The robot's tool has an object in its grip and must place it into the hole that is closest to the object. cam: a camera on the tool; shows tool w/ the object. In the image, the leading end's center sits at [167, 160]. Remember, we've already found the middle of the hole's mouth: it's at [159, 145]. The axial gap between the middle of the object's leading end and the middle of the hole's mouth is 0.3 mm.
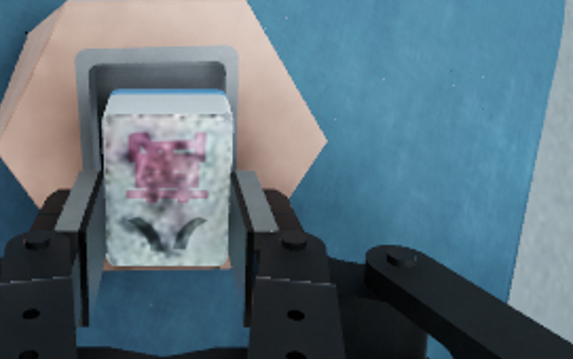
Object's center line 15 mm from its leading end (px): [167, 183]
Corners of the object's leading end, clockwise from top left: [109, 88], [226, 88], [221, 227], [113, 227]
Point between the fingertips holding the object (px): [166, 214]
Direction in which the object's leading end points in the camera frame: [0.01, -0.28, 0.96]
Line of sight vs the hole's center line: 22 deg
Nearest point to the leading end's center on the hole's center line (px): [159, 145]
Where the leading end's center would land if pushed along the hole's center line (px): [167, 160]
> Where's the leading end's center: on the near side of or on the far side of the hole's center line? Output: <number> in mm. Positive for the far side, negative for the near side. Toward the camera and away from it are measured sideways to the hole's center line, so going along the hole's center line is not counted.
4.4
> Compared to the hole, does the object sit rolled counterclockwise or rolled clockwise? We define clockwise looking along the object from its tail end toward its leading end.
Clockwise
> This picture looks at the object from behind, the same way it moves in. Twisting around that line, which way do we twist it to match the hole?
Counterclockwise.
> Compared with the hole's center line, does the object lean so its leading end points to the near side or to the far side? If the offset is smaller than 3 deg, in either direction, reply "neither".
neither
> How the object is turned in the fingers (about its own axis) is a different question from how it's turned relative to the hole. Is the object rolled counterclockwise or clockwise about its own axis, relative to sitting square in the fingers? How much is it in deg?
0 deg
